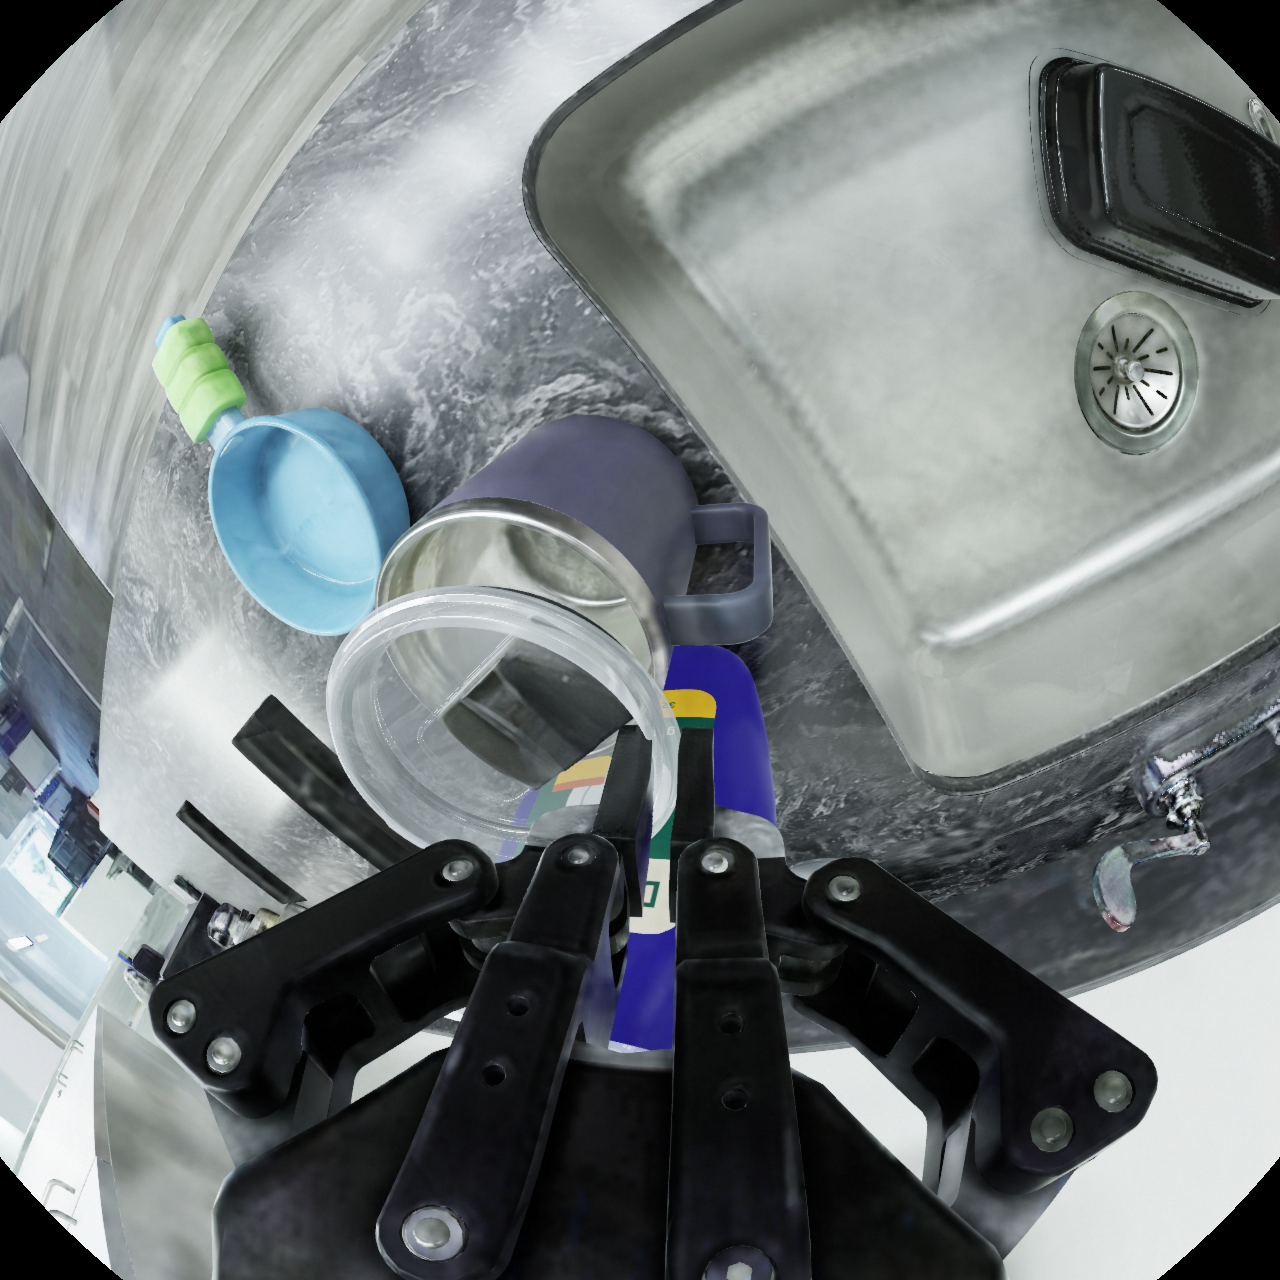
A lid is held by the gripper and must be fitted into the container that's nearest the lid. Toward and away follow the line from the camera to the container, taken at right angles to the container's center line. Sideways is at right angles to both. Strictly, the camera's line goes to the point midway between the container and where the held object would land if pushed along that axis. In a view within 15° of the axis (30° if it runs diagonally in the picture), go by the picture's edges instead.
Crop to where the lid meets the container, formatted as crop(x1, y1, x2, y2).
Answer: crop(120, 310, 770, 960)
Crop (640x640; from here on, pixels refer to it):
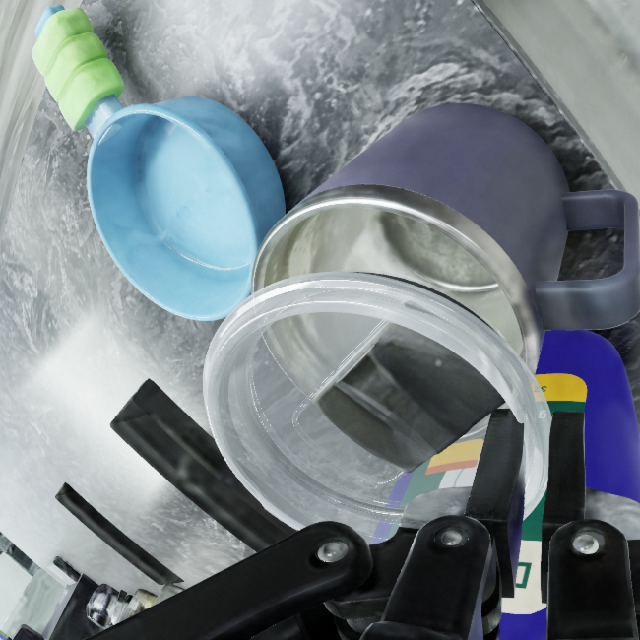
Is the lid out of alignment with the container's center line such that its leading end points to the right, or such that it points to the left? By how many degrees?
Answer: left, 3°
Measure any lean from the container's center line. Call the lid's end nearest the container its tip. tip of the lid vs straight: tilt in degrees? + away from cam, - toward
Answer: +9°
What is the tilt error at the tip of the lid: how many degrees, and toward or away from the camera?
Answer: 9° away from the camera
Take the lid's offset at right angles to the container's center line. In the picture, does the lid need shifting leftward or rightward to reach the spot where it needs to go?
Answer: It needs shifting leftward.
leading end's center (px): (382, 406)
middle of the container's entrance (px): (381, 341)
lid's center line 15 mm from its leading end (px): (367, 445)
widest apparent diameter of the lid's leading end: 298 px
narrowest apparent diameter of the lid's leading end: 224 px
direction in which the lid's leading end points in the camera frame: [0.07, -0.51, 0.86]
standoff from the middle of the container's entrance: 22.2 mm
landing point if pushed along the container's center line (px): (410, 352)
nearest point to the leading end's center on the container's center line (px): (350, 392)
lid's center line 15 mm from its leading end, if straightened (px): (360, 448)
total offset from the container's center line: 9.1 mm
